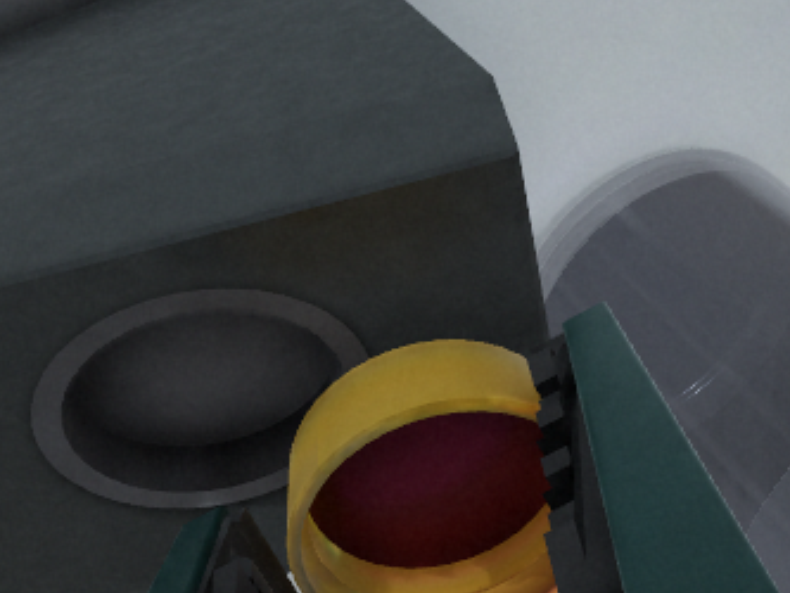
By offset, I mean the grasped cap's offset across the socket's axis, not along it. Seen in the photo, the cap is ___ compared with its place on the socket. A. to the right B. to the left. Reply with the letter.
A
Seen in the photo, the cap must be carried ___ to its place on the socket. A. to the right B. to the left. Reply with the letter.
B
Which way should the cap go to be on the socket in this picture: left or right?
left
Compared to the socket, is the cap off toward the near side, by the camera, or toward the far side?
Toward the near side, 11.0 mm.
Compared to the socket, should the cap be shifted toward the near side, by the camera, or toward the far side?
Toward the far side, 11.0 mm.
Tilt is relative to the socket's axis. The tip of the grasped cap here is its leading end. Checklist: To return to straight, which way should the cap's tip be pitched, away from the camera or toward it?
The tip should be pitched 12° toward the camera.
